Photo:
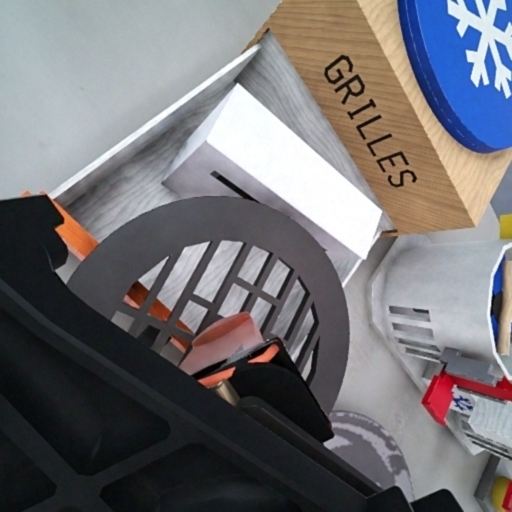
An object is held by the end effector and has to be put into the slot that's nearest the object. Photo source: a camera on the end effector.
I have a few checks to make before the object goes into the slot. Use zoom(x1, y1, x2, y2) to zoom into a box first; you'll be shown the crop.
zoom(130, 110, 390, 370)
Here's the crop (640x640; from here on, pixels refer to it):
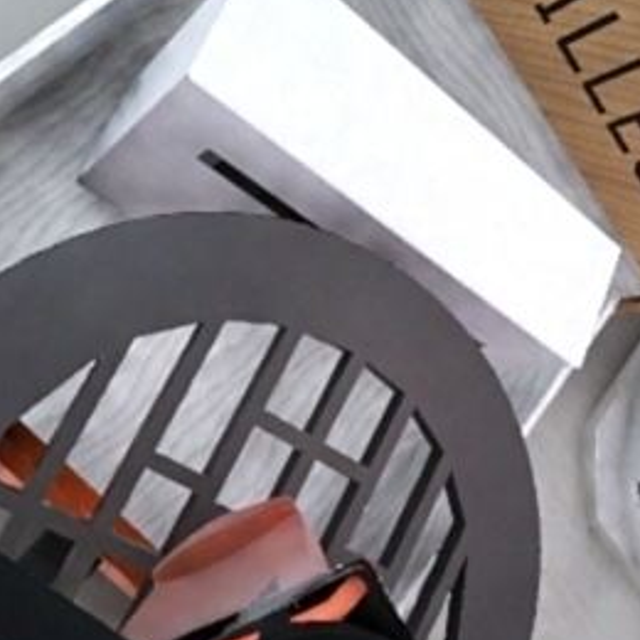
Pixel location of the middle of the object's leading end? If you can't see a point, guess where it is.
[398, 271]
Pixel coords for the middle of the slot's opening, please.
[353, 259]
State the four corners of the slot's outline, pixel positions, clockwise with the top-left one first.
[210, 167], [222, 159], [476, 339], [458, 341]
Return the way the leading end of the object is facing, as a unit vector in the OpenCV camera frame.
[0.46, -0.87, 0.17]
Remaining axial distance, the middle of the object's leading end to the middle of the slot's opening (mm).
6.8 mm
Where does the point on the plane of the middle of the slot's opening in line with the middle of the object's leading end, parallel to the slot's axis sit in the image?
[409, 244]
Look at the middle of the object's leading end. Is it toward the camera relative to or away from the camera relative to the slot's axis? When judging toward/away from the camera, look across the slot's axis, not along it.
toward
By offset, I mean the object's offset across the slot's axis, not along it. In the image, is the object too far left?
No
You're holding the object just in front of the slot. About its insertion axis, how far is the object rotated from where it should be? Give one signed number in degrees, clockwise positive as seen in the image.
-3°
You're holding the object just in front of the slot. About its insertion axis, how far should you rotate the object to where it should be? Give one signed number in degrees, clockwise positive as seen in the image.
+3°
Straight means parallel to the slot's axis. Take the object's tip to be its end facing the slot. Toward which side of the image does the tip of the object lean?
Right
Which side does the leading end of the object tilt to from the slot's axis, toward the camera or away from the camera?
toward
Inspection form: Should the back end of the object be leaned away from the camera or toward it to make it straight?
The back end should be leaned 6° toward the camera.
